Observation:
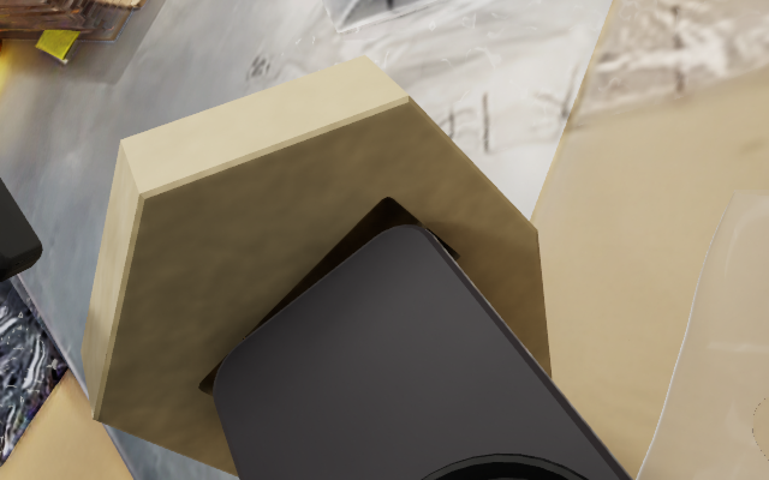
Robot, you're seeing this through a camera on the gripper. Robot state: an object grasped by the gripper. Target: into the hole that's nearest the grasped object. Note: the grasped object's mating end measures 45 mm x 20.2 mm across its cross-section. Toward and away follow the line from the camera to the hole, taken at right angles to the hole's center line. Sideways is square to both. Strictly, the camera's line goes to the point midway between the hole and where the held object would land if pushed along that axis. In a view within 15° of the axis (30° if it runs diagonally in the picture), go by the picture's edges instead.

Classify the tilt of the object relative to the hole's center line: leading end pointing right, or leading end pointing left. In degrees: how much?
right, 1.1 degrees
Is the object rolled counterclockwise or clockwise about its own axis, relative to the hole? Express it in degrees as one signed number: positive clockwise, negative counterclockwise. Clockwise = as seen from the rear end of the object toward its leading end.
8.5
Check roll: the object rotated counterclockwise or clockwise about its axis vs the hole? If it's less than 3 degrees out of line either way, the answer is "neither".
clockwise
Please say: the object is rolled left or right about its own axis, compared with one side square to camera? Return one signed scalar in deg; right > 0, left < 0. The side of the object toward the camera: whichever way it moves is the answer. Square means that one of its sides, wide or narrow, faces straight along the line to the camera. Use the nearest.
-12.0
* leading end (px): (335, 317)
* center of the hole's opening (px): (331, 320)
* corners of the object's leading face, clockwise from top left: (215, 355), (391, 217), (444, 283), (283, 408)
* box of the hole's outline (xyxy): [193, 192, 460, 431]
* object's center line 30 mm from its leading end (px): (403, 440)
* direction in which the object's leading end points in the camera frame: [-0.38, -0.53, 0.76]
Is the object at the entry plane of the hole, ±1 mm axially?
yes
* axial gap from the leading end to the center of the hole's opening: 0 mm
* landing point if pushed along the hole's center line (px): (334, 315)
